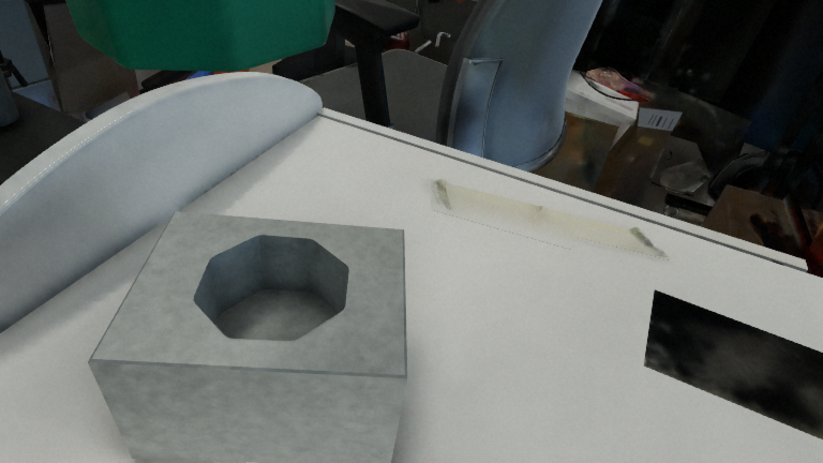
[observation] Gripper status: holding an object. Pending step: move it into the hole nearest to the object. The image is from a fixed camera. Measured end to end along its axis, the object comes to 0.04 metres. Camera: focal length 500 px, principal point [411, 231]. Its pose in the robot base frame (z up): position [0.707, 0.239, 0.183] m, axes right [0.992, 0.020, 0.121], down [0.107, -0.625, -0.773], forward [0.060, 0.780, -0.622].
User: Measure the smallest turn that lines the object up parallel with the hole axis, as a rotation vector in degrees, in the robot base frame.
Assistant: [-2, 5, 0]
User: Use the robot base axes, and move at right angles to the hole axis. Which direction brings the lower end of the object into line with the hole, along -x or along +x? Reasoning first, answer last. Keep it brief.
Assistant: Move right ≈ 6.9 mm, along [0.95, 0.30, 0.00]
Move to the far side ≈ 11.4 mm, along [-0.30, 0.95, 0.00]
x: 6.9 × 0.95 + 11.4 × -0.3 = 3.1 mm
Answer: +x
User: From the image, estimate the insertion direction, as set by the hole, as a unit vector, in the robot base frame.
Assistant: [0.00, 0.00, -1.00]
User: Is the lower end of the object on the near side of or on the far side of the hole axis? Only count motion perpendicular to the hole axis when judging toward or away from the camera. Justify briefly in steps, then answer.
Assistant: Bottom at [217, 27], hole at [275, 282]
Gap along the axis ≈ 73.7 mm
Pushed straight in, it lands at [251, 315]
Its miss has a component of 30.3 px to the near side
Scale that way ≈ 2.67 px/mm
Offset = 30.3 / 2.67 = 11.3 mm
Answer: Near side
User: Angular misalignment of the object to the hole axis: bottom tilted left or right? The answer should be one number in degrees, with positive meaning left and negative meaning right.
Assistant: -5
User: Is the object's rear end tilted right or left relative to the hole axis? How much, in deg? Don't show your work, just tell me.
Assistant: 5° left
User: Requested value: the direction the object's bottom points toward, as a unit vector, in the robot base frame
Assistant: [0.08, 0.03, -1.00]
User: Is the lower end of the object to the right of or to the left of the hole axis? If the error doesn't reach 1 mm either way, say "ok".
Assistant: Left
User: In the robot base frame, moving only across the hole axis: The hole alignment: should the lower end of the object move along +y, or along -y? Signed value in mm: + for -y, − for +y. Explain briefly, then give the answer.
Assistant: Move right ≈ 6.9 mm, along [0.95, 0.30, 0.00]
Move to the far side ≈ 11.4 mm, along [-0.30, 0.95, 0.00]
y: 6.9 × 0.3 + 11.4 × 0.95 = 12.9 mm
Answer: -12.9
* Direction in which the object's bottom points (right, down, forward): [-0.04, 0.76, 0.65]
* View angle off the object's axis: 72°
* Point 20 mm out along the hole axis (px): [271, 227]
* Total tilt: 5°
